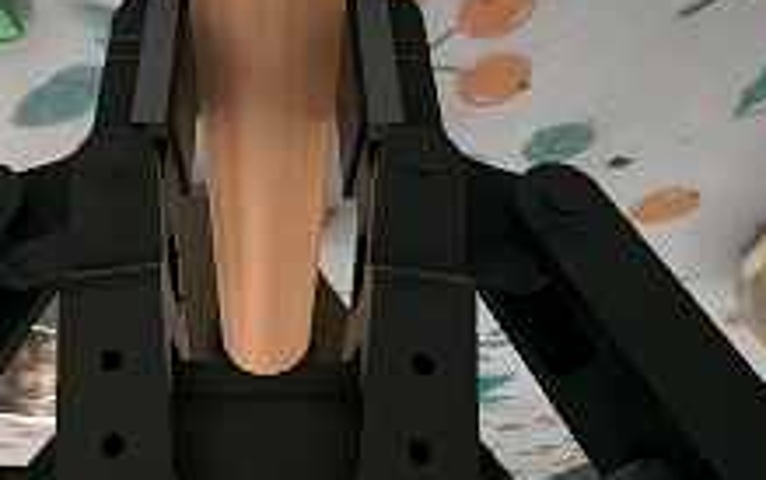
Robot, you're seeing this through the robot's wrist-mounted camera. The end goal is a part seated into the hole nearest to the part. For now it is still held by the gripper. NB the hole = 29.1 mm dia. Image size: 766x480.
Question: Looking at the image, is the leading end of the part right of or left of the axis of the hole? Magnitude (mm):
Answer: right, 1.8 mm
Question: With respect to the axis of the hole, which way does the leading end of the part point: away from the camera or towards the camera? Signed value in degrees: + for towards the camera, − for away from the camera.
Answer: 7
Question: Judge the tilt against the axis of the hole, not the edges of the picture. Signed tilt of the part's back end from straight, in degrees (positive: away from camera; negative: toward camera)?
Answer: +7°
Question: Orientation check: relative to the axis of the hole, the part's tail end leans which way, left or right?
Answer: right
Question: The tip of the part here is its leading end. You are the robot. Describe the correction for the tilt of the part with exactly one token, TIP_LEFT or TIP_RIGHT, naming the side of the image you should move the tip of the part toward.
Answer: TIP_RIGHT
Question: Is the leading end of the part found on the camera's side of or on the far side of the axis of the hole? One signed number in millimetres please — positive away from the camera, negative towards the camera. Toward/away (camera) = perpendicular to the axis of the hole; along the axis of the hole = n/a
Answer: 0.0
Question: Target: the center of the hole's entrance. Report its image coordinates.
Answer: x=260, y=341
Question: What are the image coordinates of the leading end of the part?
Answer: x=266, y=335
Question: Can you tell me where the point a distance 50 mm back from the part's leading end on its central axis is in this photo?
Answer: x=266, y=229
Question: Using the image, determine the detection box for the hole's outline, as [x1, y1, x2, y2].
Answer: [214, 298, 307, 387]
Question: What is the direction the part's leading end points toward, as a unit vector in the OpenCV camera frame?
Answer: [0.02, 0.67, 0.74]
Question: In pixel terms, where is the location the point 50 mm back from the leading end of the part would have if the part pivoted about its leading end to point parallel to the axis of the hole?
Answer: x=258, y=252
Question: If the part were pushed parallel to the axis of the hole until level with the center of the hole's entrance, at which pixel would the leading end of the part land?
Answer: x=266, y=340
